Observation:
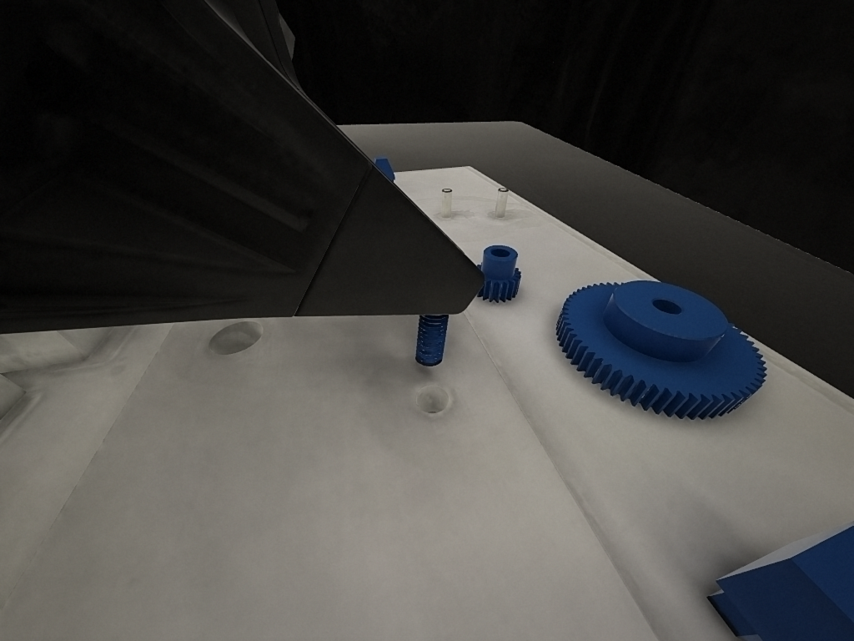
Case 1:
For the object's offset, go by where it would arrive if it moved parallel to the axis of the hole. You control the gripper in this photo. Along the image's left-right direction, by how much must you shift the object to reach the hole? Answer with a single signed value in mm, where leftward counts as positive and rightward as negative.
-1 mm

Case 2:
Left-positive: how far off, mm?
1 mm

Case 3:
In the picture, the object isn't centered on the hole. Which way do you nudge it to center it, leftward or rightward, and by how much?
Rightward, 1 mm

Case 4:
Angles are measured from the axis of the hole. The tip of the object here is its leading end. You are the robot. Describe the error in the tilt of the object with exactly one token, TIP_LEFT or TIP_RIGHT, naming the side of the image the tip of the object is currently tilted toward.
TIP_LEFT

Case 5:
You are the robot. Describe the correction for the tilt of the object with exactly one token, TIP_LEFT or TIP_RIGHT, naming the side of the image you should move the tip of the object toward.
TIP_RIGHT

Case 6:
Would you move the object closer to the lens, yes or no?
Yes

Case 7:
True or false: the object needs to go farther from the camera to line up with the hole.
False

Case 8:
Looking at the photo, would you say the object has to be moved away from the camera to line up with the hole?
No

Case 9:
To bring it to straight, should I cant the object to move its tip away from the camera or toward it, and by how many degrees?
Tip away from the camera, 10°
